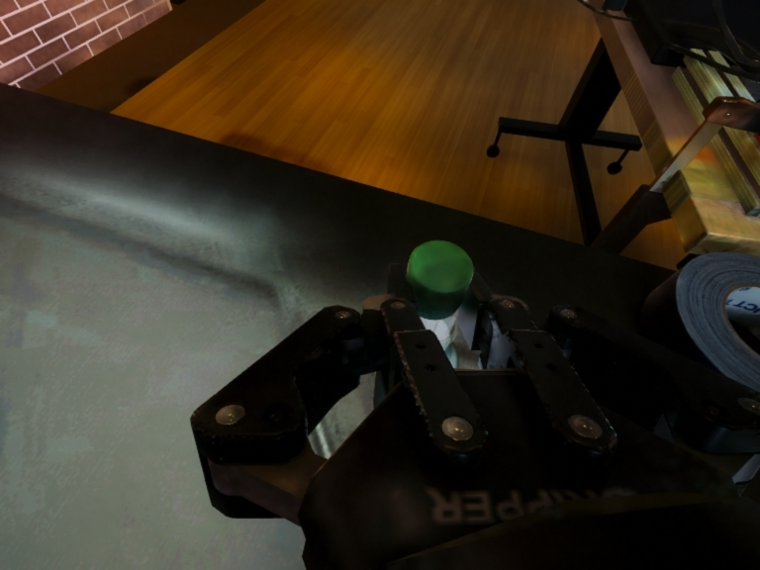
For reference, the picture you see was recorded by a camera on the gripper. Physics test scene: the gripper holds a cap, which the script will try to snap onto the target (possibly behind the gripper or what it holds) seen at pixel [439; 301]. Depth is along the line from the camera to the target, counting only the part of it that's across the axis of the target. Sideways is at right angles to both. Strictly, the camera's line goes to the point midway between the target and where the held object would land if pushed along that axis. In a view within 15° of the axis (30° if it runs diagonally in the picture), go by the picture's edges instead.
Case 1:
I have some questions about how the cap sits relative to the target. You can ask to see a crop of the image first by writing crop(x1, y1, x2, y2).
crop(360, 240, 490, 370)
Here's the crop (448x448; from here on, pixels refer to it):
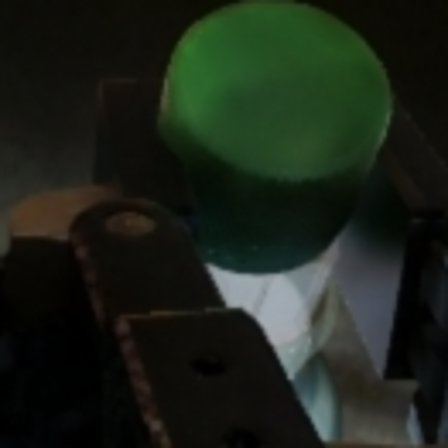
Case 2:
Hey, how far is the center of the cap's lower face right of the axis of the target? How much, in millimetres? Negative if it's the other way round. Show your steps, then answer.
Lower end at (248,187), target at (274,210)
Gap along the axis ≈ 3.1 mm
Pushed straight on, it lands at (244,200)
Its miss has a component of 32.0 px left
Scale that way ≈ 7.98 px/mm
Offset = 32.0 / 7.98 = 4.0 mm
Final answer: -4.0
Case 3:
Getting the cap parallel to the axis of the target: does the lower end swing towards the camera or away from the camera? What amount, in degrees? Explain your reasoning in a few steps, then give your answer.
Lower end at (248,187)
20 mm back along its center line: (276,96)
If it were straight, that would be at (278,93)
The difference has a component of 3.7 px towards the camera
At about 7.08 px/mm, that's 3.7 / 7.08 = 0.5 mm
Its back end leans asin(0.5 / 20) = 1° that way, so its lower end points away from the camera
Final answer: towards, 1 degree
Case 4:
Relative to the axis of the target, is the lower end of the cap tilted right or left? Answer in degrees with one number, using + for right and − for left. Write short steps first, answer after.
Lower end at (248,187)
20 mm back along its center line: (276,96)
If it were straight, that would be at (278,93)
The difference has a component of 0.7 px left
At about 9.01 px/mm, that's 0.7 / 9.01 = 0.1 mm
Its back end leans asin(0.1 / 20) = 0° that way
Final answer: 0
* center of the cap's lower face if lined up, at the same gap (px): (279,197)
